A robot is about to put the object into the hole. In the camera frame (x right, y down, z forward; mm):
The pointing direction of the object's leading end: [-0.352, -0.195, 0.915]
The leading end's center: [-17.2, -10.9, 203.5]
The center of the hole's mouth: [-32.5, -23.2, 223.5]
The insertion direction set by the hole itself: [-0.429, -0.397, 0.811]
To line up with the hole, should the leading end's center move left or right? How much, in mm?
left, 4 mm
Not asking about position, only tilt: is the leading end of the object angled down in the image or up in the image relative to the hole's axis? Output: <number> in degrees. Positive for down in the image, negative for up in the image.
13
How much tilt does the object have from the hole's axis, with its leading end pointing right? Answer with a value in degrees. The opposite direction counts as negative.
4
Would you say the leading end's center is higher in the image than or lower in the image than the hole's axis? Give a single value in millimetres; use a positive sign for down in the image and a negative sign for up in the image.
2
